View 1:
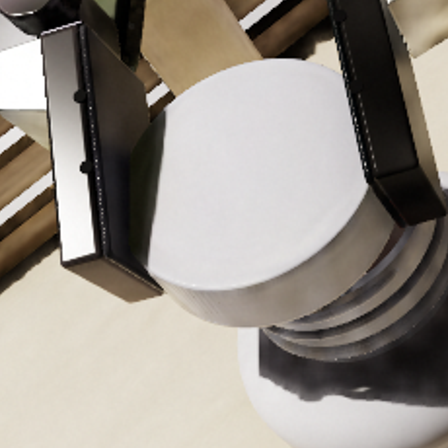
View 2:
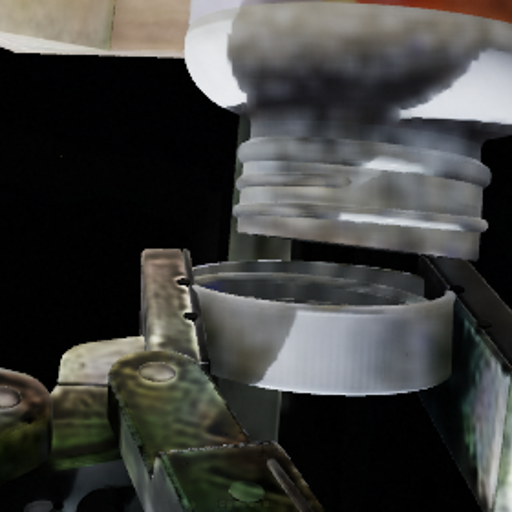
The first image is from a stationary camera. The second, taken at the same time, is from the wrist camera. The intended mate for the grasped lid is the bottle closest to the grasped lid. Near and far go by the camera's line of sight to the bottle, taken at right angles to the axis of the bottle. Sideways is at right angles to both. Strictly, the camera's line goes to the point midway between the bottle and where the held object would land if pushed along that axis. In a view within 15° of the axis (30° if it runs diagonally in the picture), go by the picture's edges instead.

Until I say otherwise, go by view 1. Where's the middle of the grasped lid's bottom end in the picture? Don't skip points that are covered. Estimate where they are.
x=273, y=208
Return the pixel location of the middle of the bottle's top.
x=321, y=213
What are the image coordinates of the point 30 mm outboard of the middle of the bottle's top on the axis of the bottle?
x=226, y=81
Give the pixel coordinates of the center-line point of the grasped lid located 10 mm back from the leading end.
x=248, y=171
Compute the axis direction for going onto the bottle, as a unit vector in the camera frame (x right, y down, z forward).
[0.38, 0.60, 0.70]
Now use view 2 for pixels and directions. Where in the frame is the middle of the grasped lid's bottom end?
x=313, y=281
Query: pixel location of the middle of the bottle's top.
x=354, y=246
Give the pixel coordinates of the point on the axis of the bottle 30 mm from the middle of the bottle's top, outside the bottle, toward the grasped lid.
x=336, y=455
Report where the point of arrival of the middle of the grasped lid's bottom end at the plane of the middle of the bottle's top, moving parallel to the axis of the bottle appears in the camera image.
x=316, y=242
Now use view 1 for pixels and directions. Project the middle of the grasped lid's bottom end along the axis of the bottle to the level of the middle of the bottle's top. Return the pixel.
x=290, y=231
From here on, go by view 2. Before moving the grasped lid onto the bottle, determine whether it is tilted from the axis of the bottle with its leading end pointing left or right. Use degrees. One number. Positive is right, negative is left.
-4
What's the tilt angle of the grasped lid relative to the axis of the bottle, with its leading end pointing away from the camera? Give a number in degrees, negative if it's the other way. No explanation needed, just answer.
-8
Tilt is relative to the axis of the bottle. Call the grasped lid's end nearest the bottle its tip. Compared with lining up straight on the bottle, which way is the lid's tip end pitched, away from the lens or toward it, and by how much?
Toward the lens, 8°
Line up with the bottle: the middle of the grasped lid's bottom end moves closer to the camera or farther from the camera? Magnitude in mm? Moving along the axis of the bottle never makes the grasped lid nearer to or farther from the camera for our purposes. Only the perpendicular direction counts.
0.0 mm
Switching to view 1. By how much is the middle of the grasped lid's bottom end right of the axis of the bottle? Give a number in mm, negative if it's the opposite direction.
-5.3
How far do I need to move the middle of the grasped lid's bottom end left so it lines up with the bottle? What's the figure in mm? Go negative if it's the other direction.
-5.3
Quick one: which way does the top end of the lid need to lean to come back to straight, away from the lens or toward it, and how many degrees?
Away from the lens, 8°
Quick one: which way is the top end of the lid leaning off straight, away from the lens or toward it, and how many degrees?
Toward the lens, 8°
